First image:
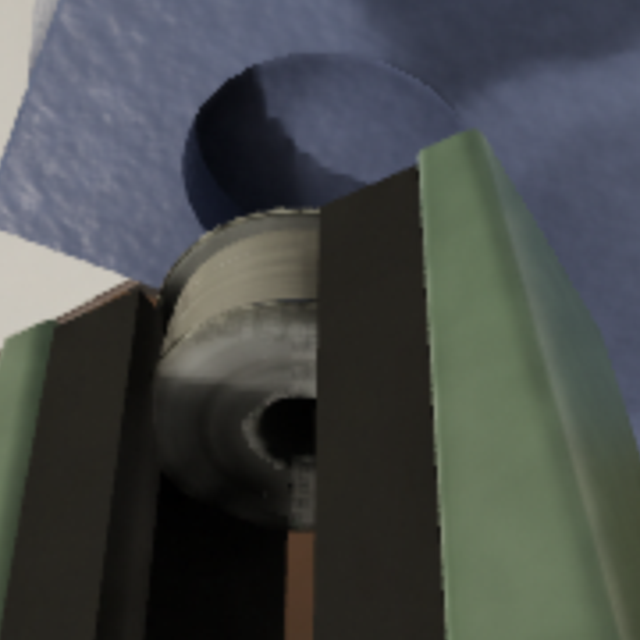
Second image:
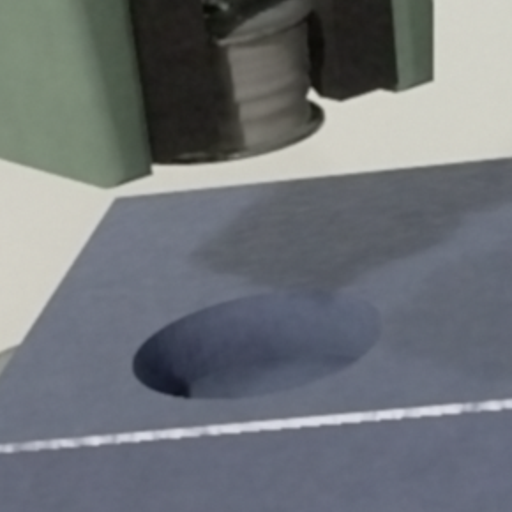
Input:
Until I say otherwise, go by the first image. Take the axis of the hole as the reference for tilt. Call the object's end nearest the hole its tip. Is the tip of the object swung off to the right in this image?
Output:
No.

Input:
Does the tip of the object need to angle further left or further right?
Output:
Further right

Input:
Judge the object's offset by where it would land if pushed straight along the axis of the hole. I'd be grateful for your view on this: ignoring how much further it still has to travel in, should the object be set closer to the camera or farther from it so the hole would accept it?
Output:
farther

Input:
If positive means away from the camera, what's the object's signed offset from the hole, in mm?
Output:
-1.8 mm
